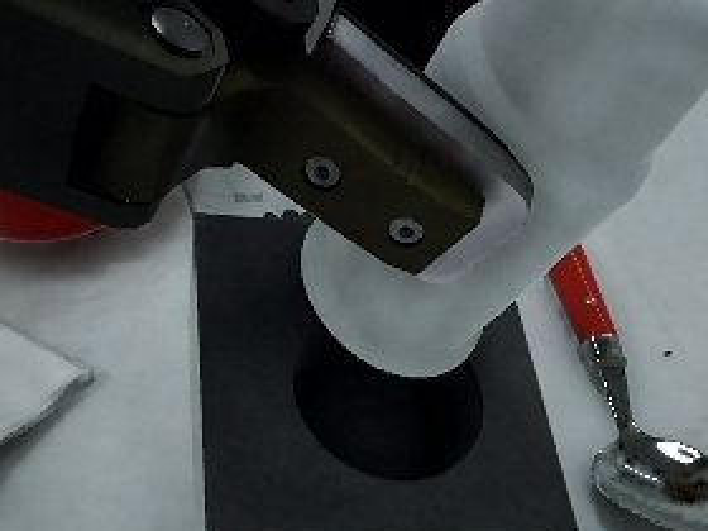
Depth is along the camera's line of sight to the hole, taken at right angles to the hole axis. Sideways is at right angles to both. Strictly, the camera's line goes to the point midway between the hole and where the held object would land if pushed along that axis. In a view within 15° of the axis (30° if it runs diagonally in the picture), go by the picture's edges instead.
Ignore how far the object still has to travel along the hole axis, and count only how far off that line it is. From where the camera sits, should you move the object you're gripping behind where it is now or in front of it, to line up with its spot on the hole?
In front
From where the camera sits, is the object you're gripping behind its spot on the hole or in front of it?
Behind
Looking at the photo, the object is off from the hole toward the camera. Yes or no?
No
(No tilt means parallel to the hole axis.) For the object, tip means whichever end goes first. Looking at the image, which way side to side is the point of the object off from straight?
Left
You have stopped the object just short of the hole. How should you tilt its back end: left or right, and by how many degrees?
Left, 11°
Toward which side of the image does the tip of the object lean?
Left
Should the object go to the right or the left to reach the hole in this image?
The right
